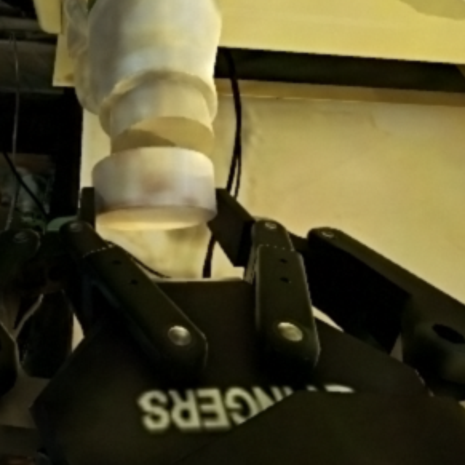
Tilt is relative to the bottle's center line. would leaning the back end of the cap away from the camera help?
no
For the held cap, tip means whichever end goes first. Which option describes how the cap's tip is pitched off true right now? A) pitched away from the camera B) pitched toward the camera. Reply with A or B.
B
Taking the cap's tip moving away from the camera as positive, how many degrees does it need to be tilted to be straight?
12°
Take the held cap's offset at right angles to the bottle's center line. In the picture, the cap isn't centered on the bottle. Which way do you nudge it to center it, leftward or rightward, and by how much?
Rightward, 6.9 mm
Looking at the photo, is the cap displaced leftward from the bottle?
Yes
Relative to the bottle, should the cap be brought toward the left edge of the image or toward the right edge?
It should be brought toward the right edge.
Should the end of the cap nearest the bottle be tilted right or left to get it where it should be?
left
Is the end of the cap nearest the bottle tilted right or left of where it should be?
right
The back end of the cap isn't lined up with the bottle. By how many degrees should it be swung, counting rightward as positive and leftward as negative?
+3°
